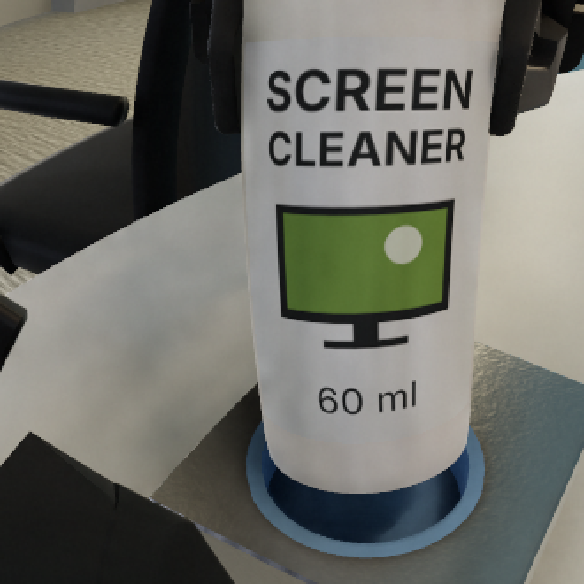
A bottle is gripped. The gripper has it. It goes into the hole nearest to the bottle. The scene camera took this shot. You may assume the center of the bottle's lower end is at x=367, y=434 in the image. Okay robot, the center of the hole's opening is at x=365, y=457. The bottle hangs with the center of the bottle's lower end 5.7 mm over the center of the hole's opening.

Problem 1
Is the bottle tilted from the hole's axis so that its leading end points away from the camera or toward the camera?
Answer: Toward

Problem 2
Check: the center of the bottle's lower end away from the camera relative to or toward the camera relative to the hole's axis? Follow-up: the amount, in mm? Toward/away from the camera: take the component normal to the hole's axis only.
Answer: 0 mm

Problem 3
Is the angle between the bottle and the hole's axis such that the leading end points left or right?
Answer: Right

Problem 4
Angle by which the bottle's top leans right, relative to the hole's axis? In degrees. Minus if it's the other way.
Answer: -5
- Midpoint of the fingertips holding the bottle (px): x=363, y=88
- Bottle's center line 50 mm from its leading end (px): x=365, y=145
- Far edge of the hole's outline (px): x=370, y=386
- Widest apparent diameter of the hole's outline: 207 px
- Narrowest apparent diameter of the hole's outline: 156 px
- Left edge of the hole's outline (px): x=261, y=452
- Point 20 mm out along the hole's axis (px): x=371, y=372
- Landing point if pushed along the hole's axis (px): x=366, y=457
